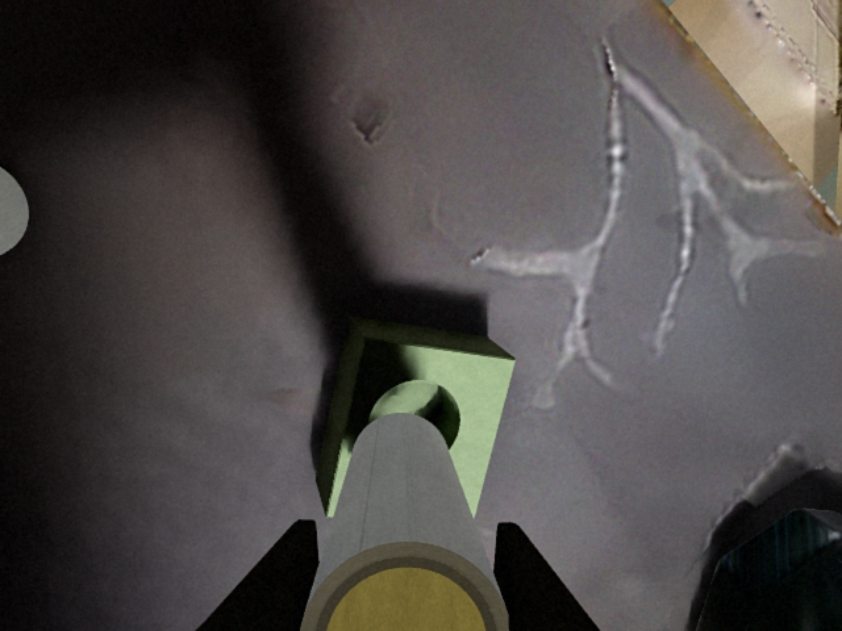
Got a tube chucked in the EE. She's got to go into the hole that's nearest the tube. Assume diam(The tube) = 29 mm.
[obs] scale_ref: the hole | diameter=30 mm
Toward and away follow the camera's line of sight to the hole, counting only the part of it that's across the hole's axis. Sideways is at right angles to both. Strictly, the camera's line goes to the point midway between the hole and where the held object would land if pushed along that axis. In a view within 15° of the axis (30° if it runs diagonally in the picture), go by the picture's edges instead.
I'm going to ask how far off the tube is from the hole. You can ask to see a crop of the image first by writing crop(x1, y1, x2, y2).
crop(230, 241, 620, 631)
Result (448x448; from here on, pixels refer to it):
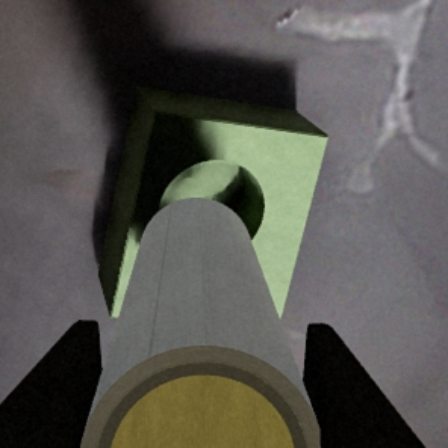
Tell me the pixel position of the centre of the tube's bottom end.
(195,253)
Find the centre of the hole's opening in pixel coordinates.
(212,212)
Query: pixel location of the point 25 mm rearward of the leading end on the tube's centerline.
(196,279)
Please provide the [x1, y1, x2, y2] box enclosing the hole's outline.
[157, 160, 264, 263]
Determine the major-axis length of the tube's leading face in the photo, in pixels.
113
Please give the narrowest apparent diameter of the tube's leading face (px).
111
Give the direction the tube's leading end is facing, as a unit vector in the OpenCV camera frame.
[-0.04, -0.02, 1.00]
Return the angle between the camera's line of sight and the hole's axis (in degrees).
29
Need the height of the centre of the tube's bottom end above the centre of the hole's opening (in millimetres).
10.9
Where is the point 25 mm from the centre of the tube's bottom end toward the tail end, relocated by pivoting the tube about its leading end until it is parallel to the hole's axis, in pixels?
(223,302)
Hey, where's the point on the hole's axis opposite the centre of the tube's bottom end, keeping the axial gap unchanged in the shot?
(223,229)
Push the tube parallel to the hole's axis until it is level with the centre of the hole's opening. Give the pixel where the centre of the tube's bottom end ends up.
(185,235)
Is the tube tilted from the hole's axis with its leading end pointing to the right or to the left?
right
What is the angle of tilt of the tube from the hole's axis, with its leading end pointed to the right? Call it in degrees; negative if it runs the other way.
+5
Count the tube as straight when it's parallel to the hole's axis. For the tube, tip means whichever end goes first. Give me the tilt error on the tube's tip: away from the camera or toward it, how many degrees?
Away from the camera, 19°
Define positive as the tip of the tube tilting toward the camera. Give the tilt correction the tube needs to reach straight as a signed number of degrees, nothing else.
19
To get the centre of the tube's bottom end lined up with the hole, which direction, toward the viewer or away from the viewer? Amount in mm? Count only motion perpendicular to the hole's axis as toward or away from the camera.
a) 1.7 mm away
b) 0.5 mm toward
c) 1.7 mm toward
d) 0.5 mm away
c
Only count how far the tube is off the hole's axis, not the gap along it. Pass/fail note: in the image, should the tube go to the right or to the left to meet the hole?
To the right
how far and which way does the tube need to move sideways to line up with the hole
9.2 mm right
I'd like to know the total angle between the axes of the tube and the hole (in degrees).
20
